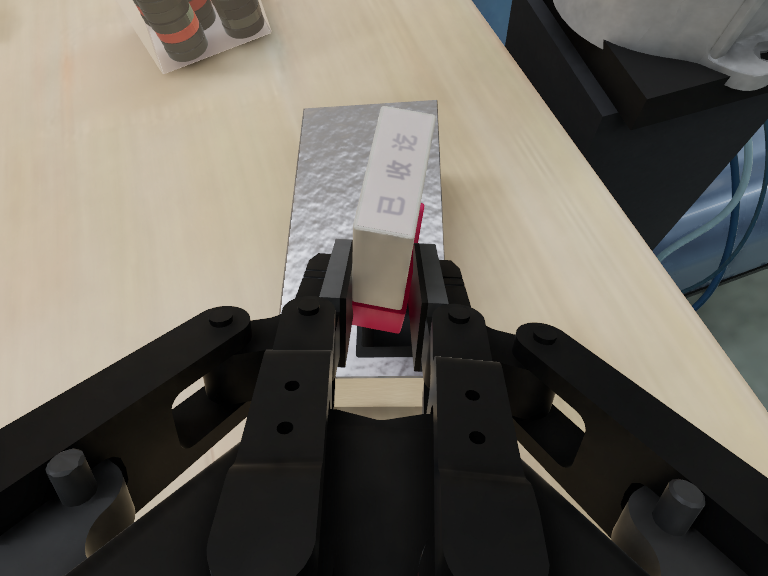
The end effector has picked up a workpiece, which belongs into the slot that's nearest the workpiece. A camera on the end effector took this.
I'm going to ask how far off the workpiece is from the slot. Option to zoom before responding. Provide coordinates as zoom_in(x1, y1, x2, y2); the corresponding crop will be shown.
zoom_in(180, 70, 510, 400)
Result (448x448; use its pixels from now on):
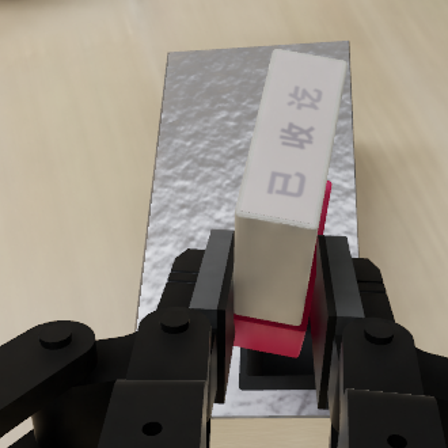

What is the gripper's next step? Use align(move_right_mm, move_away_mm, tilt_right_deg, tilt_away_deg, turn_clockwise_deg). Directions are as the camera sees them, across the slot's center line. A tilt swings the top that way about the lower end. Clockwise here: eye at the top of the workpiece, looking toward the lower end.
align(-0.3, 0.0, -7, 6, -10)

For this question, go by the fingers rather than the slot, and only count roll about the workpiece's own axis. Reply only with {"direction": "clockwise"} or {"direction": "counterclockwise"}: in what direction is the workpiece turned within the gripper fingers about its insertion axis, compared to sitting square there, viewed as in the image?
{"direction": "clockwise"}

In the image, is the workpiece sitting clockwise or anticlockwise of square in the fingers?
clockwise
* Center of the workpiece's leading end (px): [277, 281]
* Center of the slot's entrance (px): [282, 308]
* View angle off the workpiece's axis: 22°
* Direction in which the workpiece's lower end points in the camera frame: [-0.04, 0.35, 0.94]
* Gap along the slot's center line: 17 mm
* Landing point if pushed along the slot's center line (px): [283, 307]
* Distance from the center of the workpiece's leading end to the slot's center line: 0 mm
